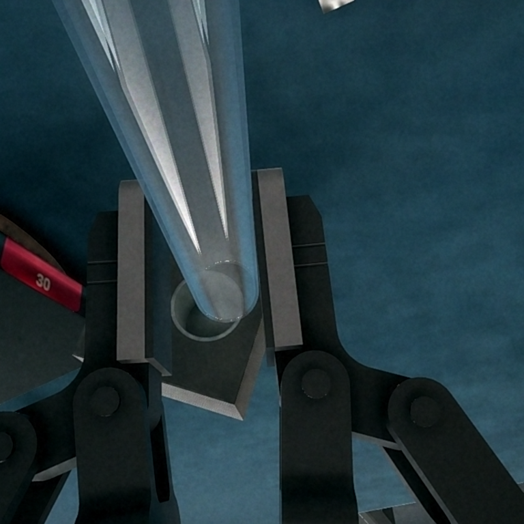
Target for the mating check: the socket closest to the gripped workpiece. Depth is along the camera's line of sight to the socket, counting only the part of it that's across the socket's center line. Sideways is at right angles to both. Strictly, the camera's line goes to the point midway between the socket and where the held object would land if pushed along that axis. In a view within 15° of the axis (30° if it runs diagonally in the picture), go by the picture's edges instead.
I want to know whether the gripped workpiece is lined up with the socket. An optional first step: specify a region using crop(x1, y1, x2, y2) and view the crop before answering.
crop(90, 110, 340, 360)
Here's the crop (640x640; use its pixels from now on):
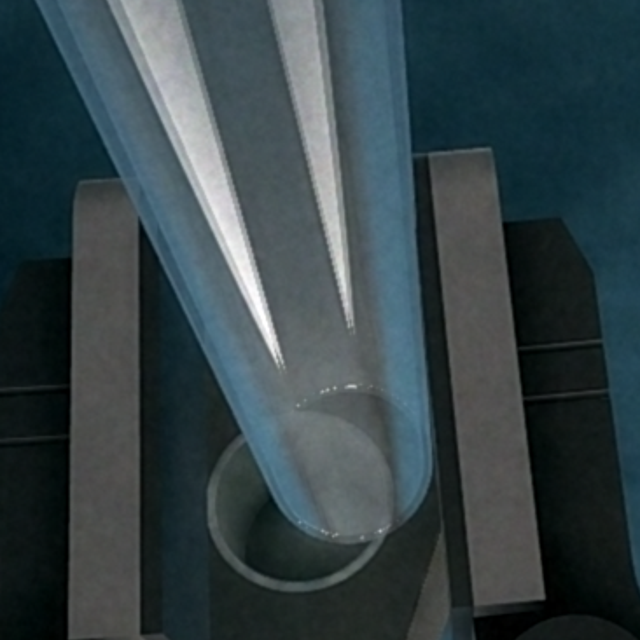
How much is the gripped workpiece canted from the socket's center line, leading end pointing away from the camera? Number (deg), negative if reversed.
4
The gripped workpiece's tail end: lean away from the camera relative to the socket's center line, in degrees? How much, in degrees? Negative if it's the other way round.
-4
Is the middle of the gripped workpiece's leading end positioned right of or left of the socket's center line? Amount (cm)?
Right, 0.72 cm
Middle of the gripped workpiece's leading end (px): (349, 463)
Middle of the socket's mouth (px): (300, 499)
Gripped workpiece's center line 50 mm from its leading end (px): (311, 318)
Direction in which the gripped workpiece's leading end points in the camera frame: [0.01, 0.30, 0.95]
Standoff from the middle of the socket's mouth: 0.88 cm
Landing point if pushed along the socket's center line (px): (356, 485)
